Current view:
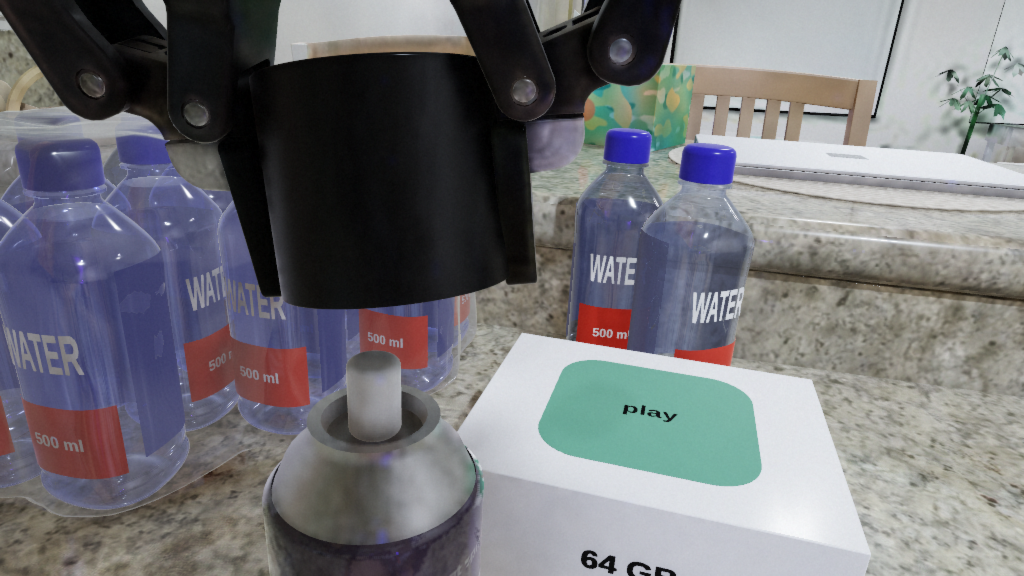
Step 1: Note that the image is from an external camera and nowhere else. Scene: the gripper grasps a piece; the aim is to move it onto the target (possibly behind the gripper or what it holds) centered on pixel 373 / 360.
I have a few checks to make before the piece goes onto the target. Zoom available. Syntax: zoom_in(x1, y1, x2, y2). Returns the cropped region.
zoom_in(200, 30, 570, 400)
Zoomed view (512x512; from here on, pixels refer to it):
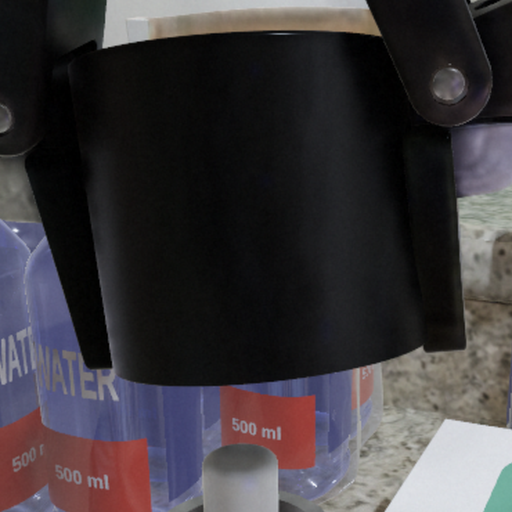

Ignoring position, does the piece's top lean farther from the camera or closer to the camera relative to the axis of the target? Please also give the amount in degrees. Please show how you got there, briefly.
If it were straight, the piece would be seen about 70° from end-on
It's seen about 80° from end-on
Its top leans 80 - 70 = 10° farther from the camera, so its lower end points closer to the camera
Final answer: 10 deg farther

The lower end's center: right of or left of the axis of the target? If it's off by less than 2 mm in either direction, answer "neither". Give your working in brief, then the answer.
Lower end at (276, 350), target at (240, 456)
Gap along the axis ≈ 14.4 mm
Pushed straight on, it lands at (276, 428)
Its miss has a component of 37.5 px right
Scale that way ≈ 6.13 px/mm
Offset = 37.5 / 6.13 = 6.1 mm
Final answer: Right

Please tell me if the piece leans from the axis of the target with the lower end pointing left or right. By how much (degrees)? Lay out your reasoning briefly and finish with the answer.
Lower end at (276, 350)
30 mm back along its center line: (254, 166)
If it were straight, that would be at (273, 167)
The difference has a component of 18.7 px left
At about 6.48 px/mm, that's 18.7 / 6.48 = 2.9 mm
Its top leans asin(2.9 / 30) = 6° that way, so its lower end points right
Final answer: 6 deg right

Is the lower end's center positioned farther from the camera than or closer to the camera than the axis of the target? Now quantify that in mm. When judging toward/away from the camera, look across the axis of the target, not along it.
10.0 mm farther

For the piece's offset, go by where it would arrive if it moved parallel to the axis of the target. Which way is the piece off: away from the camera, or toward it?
away
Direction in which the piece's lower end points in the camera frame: [0.08, 0.98, 0.20]
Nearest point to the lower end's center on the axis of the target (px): (237, 373)
